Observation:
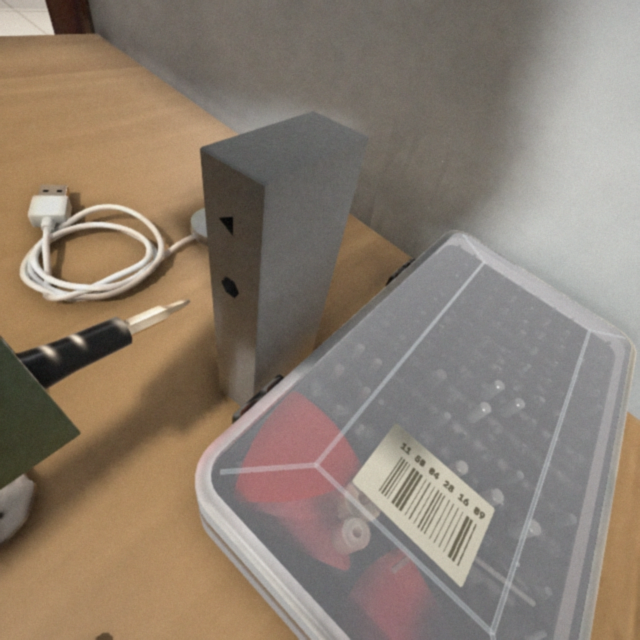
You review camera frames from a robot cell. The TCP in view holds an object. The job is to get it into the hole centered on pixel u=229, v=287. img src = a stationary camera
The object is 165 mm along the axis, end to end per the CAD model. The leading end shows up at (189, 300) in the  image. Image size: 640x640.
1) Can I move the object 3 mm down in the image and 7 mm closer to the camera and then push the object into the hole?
No. Swing the object's back end 7° down in the image and 9° farther from the camera, pivoting on its leading end. Then make that move, and guide it straight in.
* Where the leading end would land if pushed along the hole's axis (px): (213, 285)
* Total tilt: 11°
